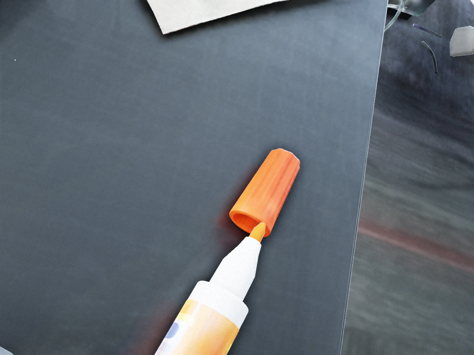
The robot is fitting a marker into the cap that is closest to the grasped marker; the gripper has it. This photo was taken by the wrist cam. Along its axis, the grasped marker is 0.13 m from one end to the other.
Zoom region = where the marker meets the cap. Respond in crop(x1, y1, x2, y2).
crop(200, 190, 330, 320)
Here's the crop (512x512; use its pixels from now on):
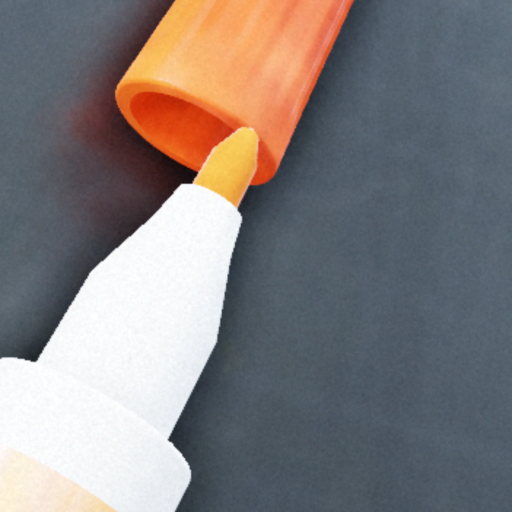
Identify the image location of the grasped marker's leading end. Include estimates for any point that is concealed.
(252, 128)
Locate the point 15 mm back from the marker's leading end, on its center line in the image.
(159, 296)
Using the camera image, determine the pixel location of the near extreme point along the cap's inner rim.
(205, 110)
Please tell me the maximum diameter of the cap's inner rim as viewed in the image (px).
143
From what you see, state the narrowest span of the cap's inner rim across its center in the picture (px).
53
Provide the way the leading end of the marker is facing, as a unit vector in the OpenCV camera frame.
[0.47, -0.76, 0.45]
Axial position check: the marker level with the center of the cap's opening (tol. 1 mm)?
yes
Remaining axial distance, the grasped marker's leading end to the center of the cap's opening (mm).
0 mm
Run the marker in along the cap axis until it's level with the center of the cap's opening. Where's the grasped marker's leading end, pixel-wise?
(252, 126)
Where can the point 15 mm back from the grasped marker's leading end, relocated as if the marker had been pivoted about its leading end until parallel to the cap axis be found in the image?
(159, 297)
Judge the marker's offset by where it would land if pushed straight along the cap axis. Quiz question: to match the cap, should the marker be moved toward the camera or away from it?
Away from it
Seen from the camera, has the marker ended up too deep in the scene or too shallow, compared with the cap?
Too shallow
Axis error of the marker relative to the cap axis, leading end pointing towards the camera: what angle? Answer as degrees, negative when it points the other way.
-1
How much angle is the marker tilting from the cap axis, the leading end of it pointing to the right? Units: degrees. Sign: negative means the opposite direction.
0
